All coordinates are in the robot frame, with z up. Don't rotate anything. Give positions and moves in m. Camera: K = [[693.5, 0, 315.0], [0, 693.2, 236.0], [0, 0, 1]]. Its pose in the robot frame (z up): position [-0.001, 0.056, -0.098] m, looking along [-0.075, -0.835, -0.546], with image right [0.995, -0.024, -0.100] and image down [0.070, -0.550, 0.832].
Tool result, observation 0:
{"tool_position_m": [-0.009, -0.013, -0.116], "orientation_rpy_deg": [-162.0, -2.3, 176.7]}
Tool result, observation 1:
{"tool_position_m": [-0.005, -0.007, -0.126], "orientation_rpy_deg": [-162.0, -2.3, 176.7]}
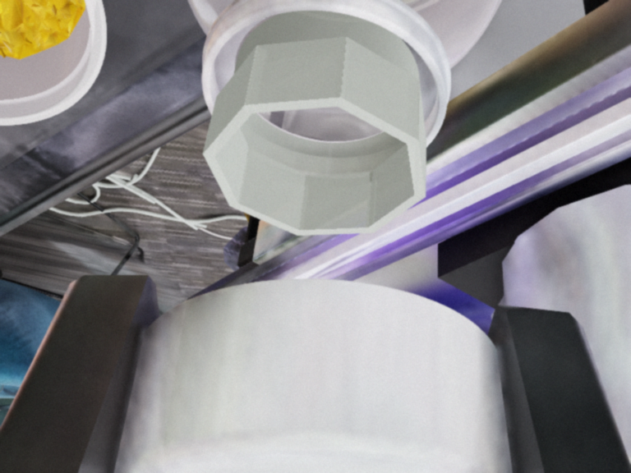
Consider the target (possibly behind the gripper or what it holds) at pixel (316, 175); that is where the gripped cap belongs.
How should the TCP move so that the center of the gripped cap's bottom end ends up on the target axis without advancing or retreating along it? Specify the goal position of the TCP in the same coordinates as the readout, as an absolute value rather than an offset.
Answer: [-0.008, -0.014, -0.126]
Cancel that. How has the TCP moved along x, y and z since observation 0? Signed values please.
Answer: [0.004, 0.006, -0.010]
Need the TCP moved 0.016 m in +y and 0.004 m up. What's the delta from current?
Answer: [0.000, 0.016, 0.004]
